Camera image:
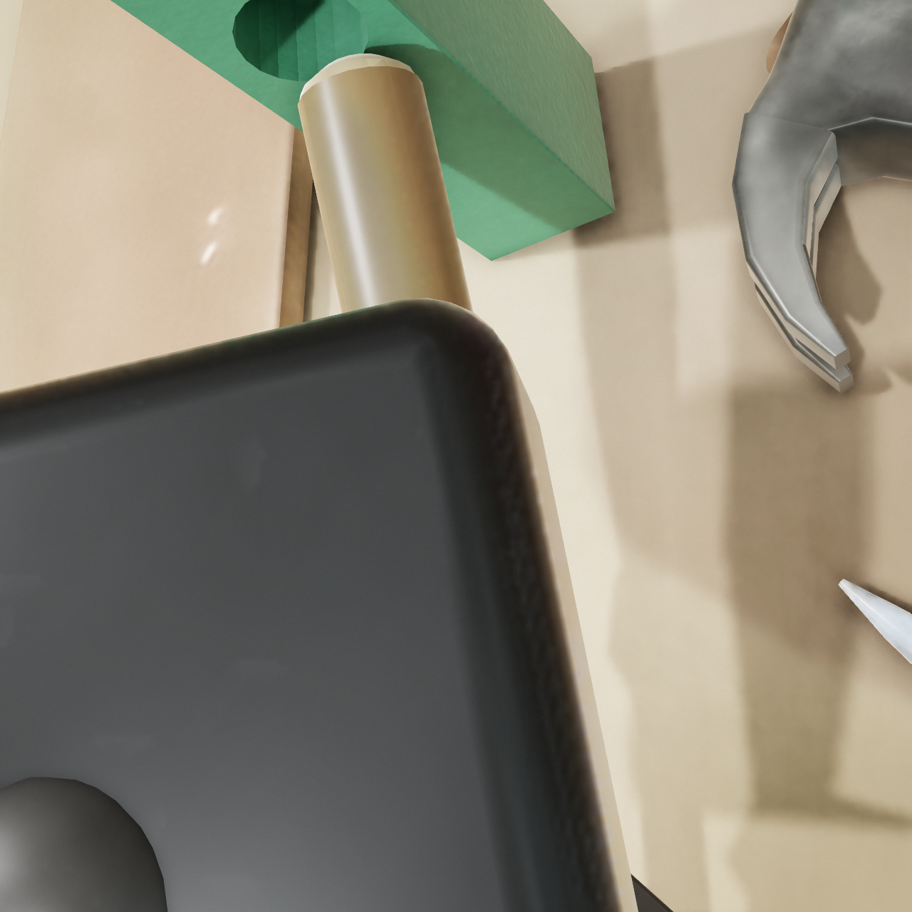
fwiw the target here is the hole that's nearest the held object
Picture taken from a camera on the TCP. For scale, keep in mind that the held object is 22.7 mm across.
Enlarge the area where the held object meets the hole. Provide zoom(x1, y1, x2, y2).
zoom(180, 0, 580, 400)
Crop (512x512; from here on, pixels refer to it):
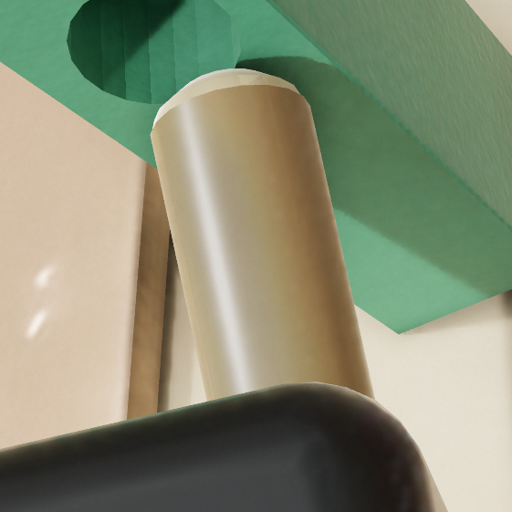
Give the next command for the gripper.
Swing the held object's back end 8.6° to the left and 12.8° toward the viewer, pivoting on its leading end. Move the held object 9.1 mm to the left and 5.0 mm toward the viewer. Then guide it straight in.
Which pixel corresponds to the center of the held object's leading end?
[222, 88]
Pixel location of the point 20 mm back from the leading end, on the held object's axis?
[252, 224]
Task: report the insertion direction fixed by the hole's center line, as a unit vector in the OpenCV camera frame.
[-0.09, -0.95, 0.30]
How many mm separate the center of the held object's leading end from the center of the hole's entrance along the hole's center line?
3.0 mm
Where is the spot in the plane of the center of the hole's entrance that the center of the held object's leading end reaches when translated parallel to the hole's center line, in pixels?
[221, 71]
